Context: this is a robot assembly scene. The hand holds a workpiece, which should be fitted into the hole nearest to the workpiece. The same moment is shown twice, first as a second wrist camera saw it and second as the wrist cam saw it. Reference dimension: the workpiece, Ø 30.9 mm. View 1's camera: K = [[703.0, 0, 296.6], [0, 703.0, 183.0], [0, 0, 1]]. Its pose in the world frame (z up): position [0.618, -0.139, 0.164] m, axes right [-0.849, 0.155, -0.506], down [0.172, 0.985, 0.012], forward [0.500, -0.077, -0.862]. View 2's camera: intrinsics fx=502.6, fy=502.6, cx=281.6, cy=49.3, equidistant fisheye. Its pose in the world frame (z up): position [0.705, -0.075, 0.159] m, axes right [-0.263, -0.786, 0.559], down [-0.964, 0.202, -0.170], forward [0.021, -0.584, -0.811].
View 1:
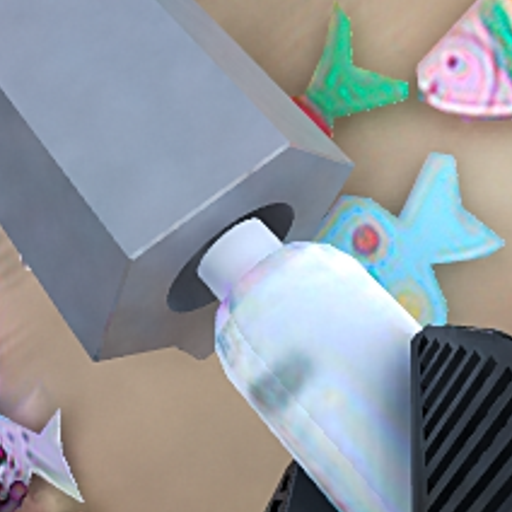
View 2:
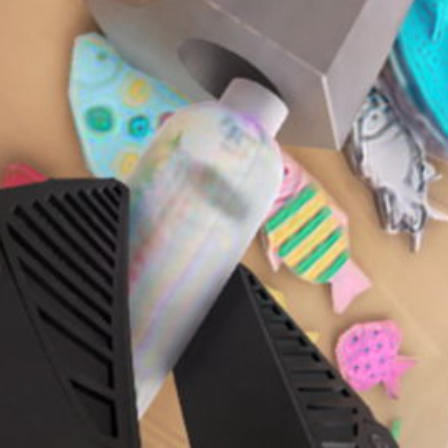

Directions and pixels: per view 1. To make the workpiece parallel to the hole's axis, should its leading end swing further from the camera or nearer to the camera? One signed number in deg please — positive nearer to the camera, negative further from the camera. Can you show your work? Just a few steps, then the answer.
If it were straight, the workpiece would be seen about 69° from end-on
It's seen about 71° from end-on
Its tail end leans 71 - 69 = 2° further from the camera, so its leading end points nearer to the camera
So: -2

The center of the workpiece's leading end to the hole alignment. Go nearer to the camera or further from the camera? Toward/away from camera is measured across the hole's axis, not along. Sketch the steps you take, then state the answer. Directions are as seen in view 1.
View 1: leading end at (230, 248), hole at (233, 259)
View 2: leading end at (259, 97), hole at (229, 81)
Let g be the gap along the axis, d the offset away from view 1's camera, and s the offset to the right in view 1
s ≈ 0.9 mm
In view 1 it looks -2.0 mm out along the axis: 0.94 g + 0.34 d = -2.0
In view 2 it looks 8.2 mm across the axis (right is positive): -0.76 d + 0.65 s = 8.2
Solving: g = 1.5 mm, d = -10.0 mm
So: Further

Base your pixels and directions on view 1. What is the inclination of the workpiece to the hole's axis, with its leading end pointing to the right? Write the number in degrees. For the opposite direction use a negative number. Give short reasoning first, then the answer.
Leading end at (230, 248)
30 mm back along its center line: (338, 368)
If it were straight, that would be at (332, 372)
The difference has a component of 6.5 px to the right
At about 5.77 px/mm, that's 6.5 / 5.77 = 1.1 mm
Its tail end leans asin(1.1 / 30) = 2° that way, so its leading end points to the left
So: -2
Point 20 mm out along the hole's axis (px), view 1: (295, 334)
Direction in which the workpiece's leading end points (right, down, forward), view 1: [-0.66, -0.67, 0.33]
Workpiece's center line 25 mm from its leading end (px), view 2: (204, 185)
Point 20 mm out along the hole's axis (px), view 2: (186, 145)
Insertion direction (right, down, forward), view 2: [0.47, -0.74, 0.48]
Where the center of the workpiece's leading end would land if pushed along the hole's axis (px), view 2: (262, 93)
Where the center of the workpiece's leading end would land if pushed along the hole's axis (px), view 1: (225, 242)

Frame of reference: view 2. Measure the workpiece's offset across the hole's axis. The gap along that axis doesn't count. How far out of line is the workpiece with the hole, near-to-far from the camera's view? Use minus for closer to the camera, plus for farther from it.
-5.5 mm
